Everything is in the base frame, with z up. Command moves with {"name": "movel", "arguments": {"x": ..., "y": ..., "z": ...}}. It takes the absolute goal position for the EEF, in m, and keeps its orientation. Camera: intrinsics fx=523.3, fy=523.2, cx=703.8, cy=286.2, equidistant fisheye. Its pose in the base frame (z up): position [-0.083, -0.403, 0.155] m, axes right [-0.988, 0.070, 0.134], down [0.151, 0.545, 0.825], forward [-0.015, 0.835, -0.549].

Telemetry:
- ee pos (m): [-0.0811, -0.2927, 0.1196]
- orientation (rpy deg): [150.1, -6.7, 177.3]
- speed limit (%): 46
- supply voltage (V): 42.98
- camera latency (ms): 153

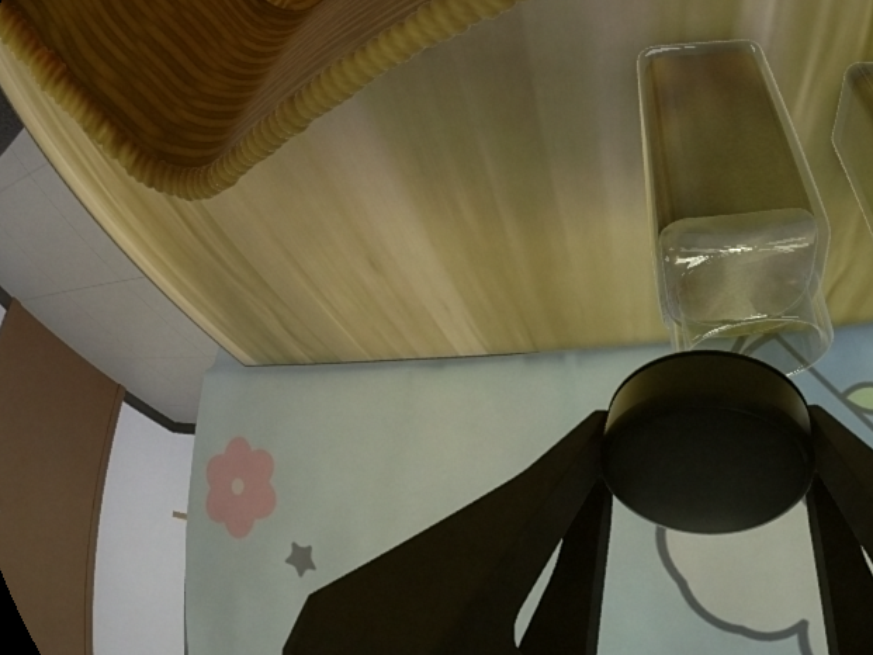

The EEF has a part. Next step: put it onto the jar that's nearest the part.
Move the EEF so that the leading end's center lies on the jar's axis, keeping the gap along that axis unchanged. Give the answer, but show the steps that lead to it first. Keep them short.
Now at [-0.0811, -0.2927, 0.1196]
Move by [-0.0131, 0.0017, 0.0000]
x: -0.0811 - 0.0131 = -0.0942
y: -0.2927 + 0.0017 = -0.2910
z: 0.1196 + 0.0000 = 0.1196
Answer: {"name": "movel", "arguments": {"x": -0.0942, "y": -0.2910, "z": 0.1196}}
